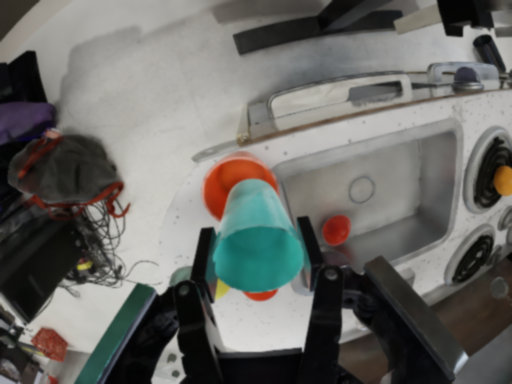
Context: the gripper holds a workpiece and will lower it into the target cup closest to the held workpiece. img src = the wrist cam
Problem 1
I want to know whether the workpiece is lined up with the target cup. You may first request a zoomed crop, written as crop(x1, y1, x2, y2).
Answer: crop(140, 110, 320, 290)
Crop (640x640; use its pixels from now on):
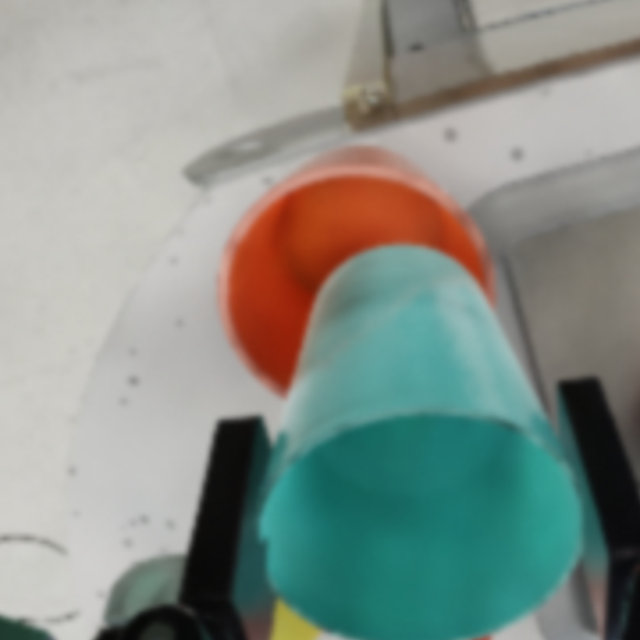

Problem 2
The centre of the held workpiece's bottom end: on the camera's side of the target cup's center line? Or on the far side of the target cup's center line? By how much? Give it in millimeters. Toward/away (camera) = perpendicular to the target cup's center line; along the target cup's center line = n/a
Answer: 5 mm to the far side

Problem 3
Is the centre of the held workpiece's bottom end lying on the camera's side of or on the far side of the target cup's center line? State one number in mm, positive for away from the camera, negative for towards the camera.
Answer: +5

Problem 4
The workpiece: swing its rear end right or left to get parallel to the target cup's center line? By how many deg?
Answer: 1° left

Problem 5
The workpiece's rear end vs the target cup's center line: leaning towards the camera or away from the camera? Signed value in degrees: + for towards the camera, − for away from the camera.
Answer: -2

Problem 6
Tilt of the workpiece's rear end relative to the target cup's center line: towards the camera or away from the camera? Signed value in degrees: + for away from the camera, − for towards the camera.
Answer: +2
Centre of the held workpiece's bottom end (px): (400, 323)
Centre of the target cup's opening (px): (356, 301)
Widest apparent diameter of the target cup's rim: 259 px
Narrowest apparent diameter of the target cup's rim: 233 px
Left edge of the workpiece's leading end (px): (311, 325)
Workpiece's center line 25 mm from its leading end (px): (406, 389)
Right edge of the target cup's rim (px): (486, 299)
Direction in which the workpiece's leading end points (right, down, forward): [-0.06, -0.45, 0.89]
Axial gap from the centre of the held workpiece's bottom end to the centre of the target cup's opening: 1 mm
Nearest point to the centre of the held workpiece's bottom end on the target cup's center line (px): (356, 303)
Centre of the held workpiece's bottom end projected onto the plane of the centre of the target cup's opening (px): (399, 320)
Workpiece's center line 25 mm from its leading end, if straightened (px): (404, 384)
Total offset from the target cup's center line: 10 mm
